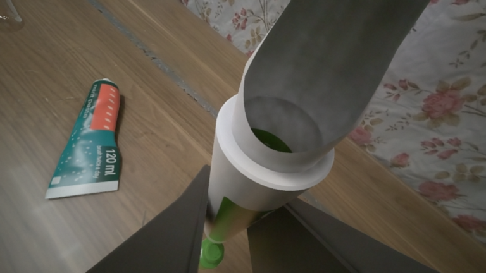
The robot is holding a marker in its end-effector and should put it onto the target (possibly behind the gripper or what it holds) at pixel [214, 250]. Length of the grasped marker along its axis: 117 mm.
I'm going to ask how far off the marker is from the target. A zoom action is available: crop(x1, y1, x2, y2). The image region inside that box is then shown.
crop(170, 163, 280, 273)
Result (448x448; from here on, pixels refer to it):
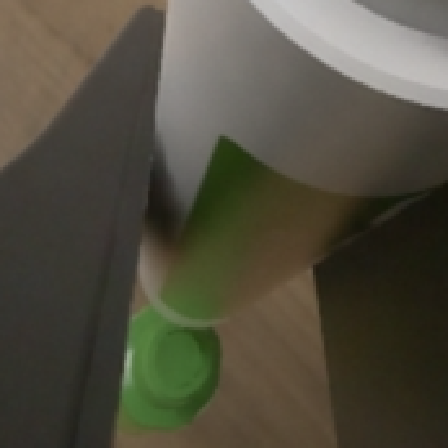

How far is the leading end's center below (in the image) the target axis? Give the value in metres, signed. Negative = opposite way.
-0.0109

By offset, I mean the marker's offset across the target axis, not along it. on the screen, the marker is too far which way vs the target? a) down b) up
b

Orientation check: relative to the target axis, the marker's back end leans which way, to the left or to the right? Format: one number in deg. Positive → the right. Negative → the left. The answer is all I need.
-8.5

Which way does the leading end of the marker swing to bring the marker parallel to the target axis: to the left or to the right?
Left

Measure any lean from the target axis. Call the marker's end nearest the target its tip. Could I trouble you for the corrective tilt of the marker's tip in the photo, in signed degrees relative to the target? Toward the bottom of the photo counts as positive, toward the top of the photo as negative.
+3.0°
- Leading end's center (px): (201, 257)
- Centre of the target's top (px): (179, 357)
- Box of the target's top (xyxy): [142, 315, 214, 402]
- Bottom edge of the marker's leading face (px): (195, 328)
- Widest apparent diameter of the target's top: 88 px
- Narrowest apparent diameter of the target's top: 72 px
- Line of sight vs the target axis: 13.1 degrees
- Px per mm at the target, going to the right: 6.8
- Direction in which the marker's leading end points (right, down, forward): [-0.20, 0.57, 0.80]

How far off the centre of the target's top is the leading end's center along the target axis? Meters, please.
Can't tell exactly from nearly end-on: about 0.0030 to 0.0160 m. A look from the side would help.
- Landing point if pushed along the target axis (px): (181, 273)
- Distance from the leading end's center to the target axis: 0.0109 m
